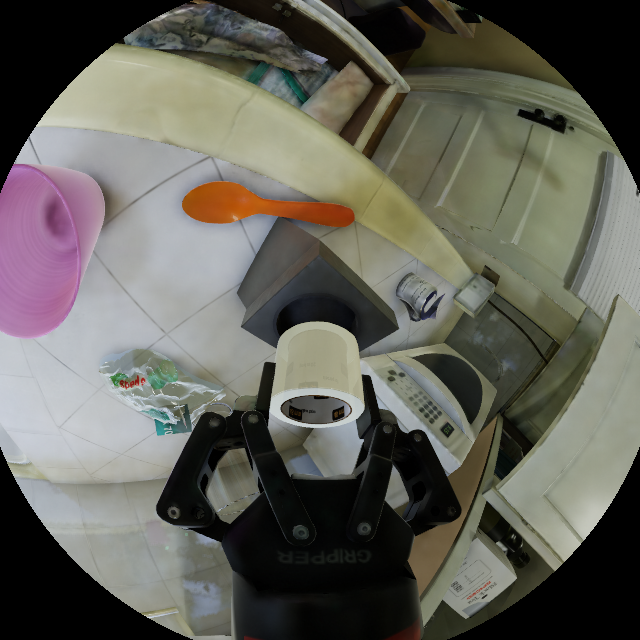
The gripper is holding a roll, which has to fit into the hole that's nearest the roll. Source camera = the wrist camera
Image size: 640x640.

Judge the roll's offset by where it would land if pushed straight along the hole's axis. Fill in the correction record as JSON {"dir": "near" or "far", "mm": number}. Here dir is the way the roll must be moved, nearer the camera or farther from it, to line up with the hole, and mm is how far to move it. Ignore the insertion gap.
{"dir": "near", "mm": 9}

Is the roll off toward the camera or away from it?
away
